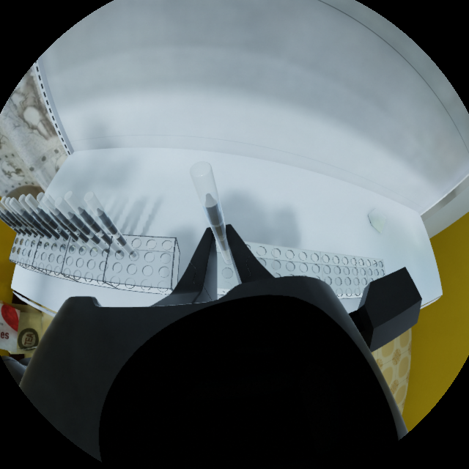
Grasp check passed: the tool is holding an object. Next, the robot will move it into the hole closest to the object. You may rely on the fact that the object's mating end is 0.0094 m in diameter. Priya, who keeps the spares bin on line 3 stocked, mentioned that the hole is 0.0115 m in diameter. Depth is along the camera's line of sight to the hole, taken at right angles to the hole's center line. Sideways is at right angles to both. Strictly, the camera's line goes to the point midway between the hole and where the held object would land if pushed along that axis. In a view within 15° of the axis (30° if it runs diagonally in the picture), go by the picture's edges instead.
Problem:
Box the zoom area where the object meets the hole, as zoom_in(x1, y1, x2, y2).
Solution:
zoom_in(170, 210, 270, 310)
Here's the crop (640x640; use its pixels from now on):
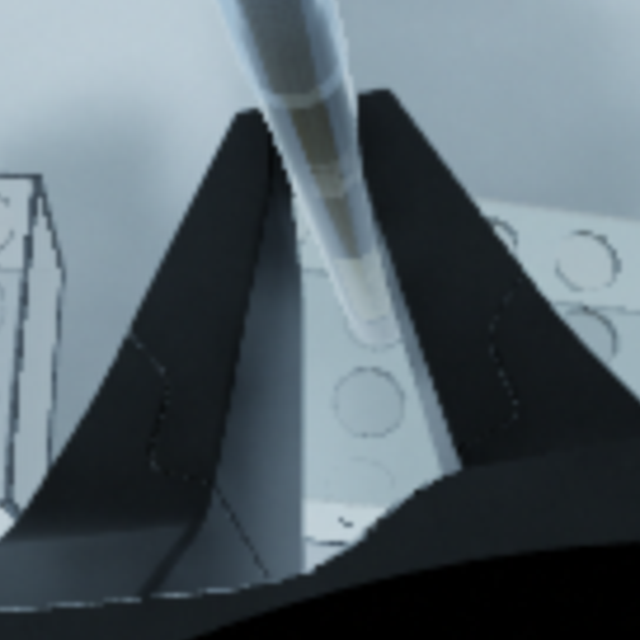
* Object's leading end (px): (379, 318)
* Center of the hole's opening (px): (376, 315)
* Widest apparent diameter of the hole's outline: 67 px
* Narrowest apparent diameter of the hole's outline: 63 px
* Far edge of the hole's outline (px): (389, 286)
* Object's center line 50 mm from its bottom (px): (341, 203)
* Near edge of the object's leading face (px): (369, 345)
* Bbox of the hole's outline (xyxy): [343, 283, 410, 347]
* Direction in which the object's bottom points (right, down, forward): [0.07, 0.42, 0.91]
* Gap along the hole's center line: 7.8 mm
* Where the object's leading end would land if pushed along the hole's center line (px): (373, 333)
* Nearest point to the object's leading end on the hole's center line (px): (383, 300)
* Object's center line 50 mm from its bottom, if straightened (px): (433, 191)
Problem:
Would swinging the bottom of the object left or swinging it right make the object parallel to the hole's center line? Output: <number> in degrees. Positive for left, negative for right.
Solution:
12
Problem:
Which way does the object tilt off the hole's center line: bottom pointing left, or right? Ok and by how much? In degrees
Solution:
Right, 12°
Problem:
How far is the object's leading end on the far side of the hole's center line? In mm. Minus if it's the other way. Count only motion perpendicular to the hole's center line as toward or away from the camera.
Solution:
-3.2
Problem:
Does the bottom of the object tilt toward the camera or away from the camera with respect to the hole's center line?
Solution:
Away
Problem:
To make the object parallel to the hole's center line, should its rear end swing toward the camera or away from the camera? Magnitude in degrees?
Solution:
Away, 7°
